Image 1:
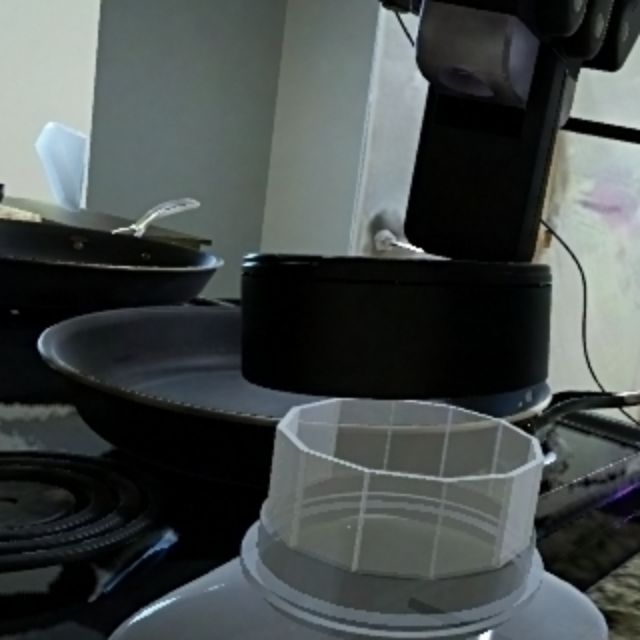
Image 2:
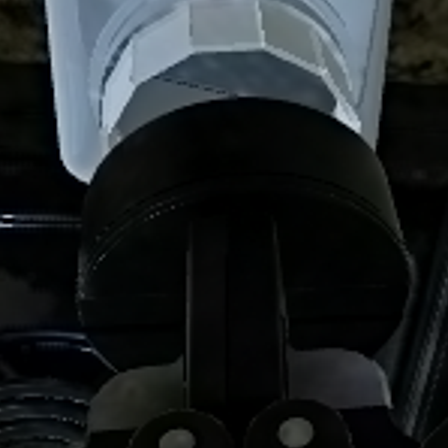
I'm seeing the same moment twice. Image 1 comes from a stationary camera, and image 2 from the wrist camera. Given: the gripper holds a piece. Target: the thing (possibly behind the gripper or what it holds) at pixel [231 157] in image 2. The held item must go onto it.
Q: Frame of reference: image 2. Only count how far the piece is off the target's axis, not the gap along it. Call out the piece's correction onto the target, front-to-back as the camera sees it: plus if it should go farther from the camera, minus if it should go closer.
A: -5 mm

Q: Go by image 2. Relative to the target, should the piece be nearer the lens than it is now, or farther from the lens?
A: Nearer

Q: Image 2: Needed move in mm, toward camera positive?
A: 5 mm

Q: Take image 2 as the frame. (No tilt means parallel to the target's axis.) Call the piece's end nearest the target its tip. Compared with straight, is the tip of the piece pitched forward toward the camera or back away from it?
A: The tip is pitched forward toward the camera.
